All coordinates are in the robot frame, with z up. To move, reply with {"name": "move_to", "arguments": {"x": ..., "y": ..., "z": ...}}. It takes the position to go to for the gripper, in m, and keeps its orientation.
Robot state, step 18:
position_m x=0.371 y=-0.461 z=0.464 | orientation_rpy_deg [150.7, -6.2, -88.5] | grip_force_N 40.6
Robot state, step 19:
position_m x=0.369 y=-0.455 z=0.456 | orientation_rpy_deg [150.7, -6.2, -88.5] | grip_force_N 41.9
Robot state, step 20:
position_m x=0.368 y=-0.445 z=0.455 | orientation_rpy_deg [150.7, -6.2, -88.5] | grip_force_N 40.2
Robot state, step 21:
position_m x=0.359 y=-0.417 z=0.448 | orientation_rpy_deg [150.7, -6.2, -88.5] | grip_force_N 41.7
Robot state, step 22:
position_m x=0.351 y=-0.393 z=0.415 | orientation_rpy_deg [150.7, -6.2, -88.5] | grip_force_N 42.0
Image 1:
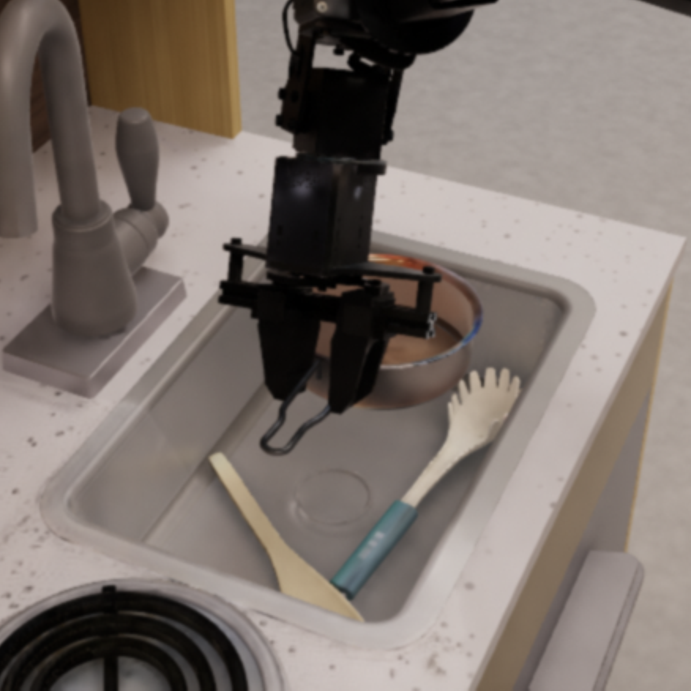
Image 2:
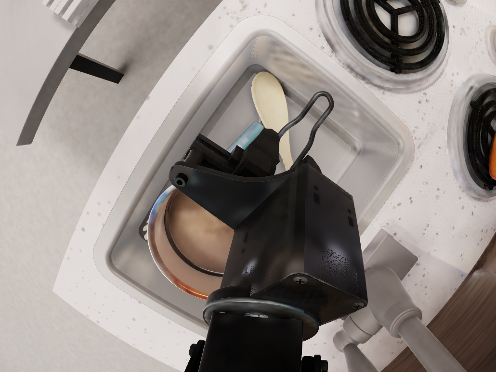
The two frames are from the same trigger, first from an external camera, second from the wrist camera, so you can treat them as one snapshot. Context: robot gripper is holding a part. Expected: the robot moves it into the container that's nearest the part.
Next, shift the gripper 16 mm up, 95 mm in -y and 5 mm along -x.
{"name": "move_to", "arguments": {"x": 0.346, "y": -0.488, "z": 0.431}}

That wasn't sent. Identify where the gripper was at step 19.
x=0.369 y=-0.455 z=0.456
